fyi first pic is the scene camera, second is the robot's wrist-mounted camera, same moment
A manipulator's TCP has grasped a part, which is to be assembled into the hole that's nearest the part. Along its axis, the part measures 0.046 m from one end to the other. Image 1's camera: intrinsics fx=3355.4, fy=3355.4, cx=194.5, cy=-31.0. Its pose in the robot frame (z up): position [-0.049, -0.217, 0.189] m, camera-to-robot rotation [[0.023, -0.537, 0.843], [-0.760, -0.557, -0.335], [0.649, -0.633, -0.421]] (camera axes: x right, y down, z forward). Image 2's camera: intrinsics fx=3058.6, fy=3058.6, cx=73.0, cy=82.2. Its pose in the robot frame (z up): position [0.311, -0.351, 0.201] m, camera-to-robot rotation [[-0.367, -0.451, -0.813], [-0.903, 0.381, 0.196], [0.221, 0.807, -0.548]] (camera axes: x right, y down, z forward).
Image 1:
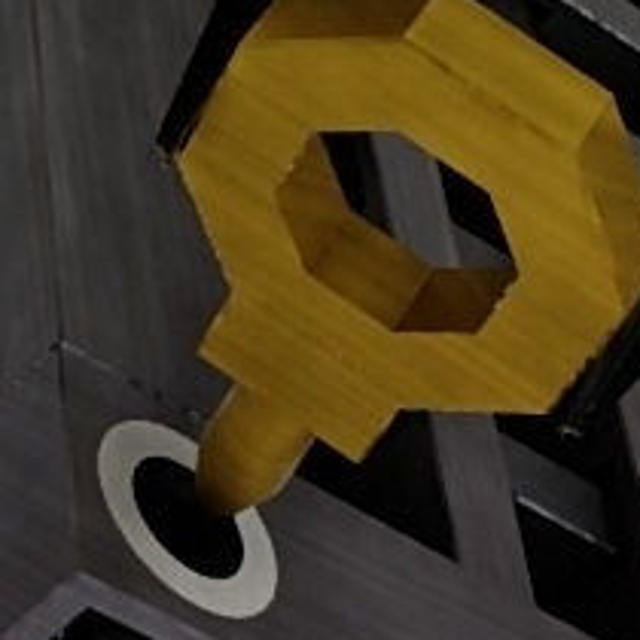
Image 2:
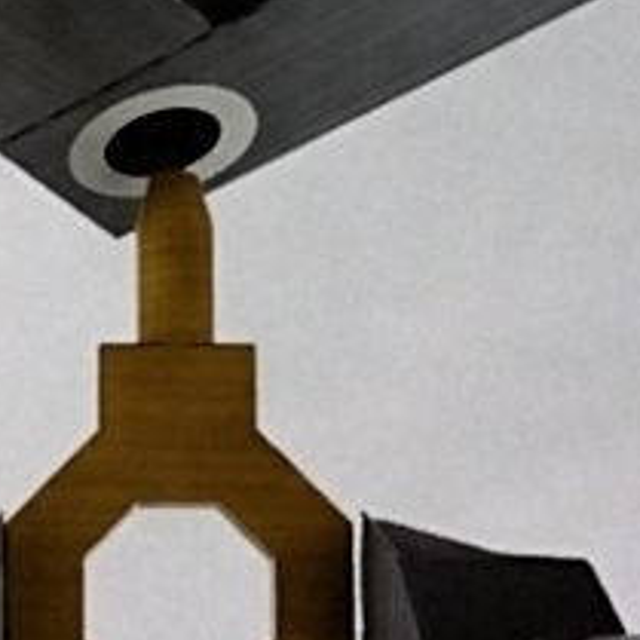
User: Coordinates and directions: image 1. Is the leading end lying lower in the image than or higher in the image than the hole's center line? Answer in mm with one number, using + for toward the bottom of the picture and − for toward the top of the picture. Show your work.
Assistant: Leading end at (221, 492), hole at (188, 517)
Gap along the axis ≈ 3.0 mm
Pushed straight in, it lands at (190, 518)
Its miss has a component of 2.4 px toward the bottom of the picture
Scale that way ≈ 15.74 px/mm
Offset = 2.4 / 15.74 = 0.2 mm
Final answer: +0.2
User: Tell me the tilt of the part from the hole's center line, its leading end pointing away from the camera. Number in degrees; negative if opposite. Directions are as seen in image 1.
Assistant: +23
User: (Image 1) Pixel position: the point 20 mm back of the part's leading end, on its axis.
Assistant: (336, 321)
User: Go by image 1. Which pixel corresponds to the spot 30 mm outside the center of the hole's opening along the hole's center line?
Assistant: (511, 236)
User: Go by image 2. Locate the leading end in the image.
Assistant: (174, 172)
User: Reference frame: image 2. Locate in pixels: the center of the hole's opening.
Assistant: (163, 142)
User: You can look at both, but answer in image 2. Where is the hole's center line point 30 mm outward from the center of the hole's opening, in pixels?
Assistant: (261, 481)
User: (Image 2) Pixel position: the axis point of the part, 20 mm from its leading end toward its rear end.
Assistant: (176, 432)
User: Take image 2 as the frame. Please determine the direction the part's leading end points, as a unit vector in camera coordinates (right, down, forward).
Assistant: [0.00, -0.97, 0.22]
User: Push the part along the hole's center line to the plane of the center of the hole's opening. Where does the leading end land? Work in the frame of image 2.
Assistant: (165, 141)
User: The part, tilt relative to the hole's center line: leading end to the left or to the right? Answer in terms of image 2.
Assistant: right
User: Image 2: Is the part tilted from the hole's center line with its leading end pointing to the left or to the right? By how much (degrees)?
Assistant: 15 degrees right
